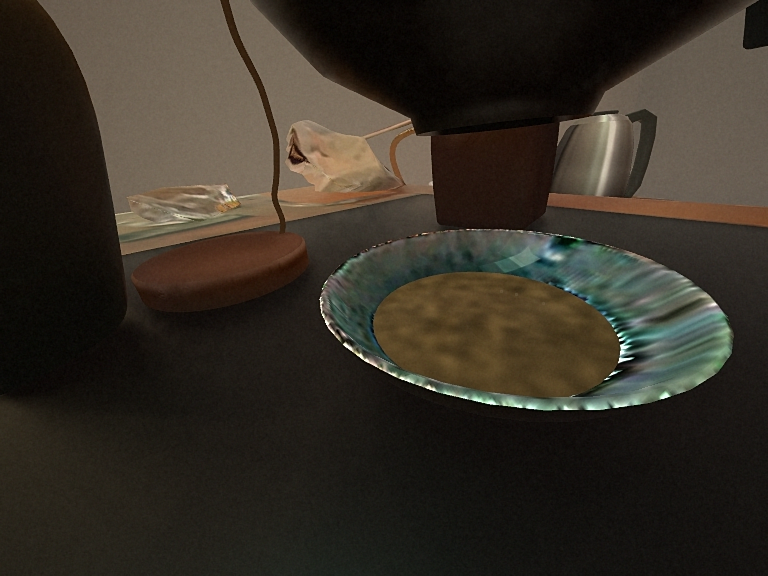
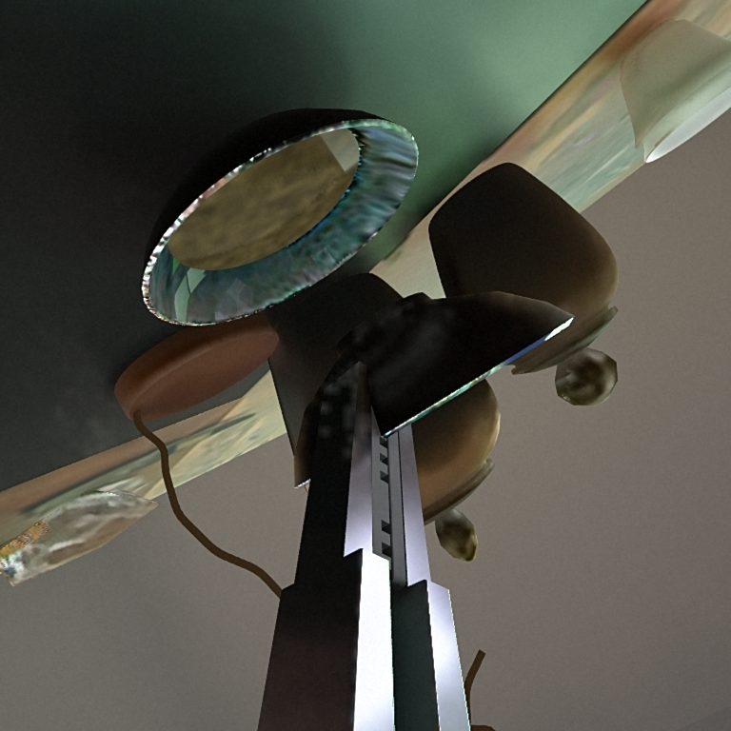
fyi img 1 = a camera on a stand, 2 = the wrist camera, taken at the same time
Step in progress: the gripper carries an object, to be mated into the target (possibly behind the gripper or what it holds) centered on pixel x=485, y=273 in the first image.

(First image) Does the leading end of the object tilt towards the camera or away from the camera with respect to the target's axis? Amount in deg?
Towards, 1°

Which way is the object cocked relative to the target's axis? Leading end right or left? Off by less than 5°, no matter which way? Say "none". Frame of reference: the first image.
none

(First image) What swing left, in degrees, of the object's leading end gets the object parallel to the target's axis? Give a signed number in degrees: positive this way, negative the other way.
+1

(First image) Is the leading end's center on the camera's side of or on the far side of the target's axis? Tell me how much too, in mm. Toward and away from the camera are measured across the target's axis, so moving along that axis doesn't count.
Camera's side, 9.2 mm

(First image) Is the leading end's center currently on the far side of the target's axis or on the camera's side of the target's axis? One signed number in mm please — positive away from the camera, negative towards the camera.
-9.2
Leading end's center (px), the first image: [496, 127]
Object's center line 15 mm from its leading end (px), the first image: [503, 19]
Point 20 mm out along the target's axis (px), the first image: [492, 192]
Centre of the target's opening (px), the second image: [291, 240]
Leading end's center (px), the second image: [380, 322]
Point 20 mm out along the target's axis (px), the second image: [328, 299]
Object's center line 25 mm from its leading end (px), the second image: [428, 398]
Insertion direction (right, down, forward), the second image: [-0.53, -0.84, 0.13]
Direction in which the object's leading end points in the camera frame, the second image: [-0.52, -0.85, 0.12]
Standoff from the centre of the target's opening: 32.8 mm
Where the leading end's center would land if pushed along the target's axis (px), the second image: [319, 227]
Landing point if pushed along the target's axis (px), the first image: [483, 288]

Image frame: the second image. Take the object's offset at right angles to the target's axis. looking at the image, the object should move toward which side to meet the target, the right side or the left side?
the left side
